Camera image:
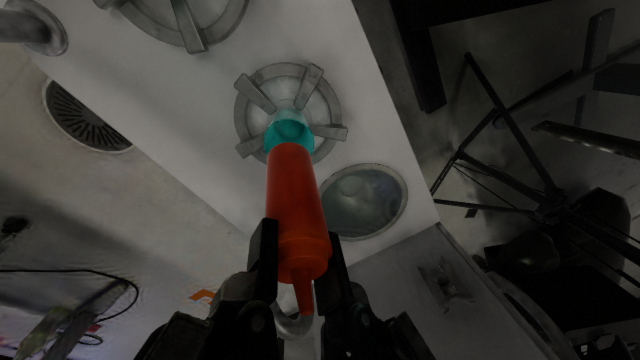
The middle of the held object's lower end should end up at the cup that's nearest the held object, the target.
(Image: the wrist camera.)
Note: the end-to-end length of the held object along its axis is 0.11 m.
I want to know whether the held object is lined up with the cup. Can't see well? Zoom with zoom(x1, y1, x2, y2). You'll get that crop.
zoom(180, 60, 460, 340)
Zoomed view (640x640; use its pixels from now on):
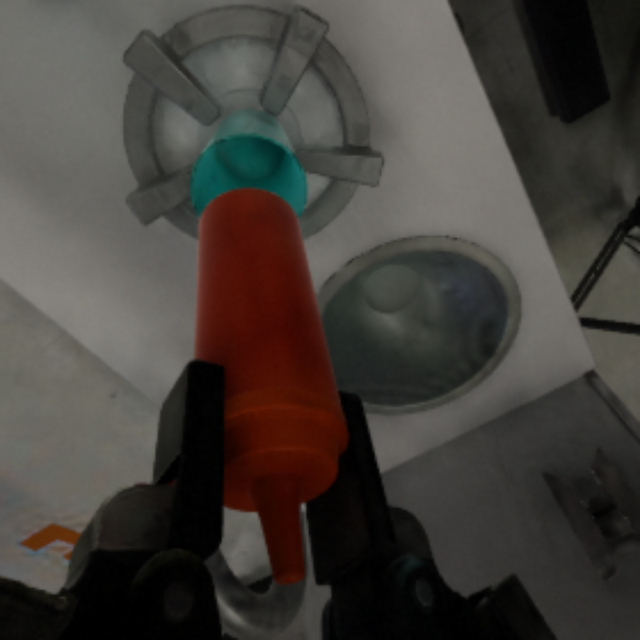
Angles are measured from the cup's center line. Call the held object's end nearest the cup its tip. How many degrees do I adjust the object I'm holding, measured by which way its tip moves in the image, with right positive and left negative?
1.6°
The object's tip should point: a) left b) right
b
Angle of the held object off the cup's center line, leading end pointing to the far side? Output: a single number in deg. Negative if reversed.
-11.5
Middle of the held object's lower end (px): [249, 228]
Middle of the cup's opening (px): [249, 192]
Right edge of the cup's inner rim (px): [304, 195]
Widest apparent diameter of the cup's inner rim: 112 px
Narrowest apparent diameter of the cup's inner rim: 104 px
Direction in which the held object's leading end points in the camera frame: [-0.11, -0.68, 0.73]
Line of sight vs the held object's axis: 37.2 degrees
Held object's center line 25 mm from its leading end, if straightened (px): [248, 263]
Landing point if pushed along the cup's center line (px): [251, 192]
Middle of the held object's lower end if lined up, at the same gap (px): [247, 228]
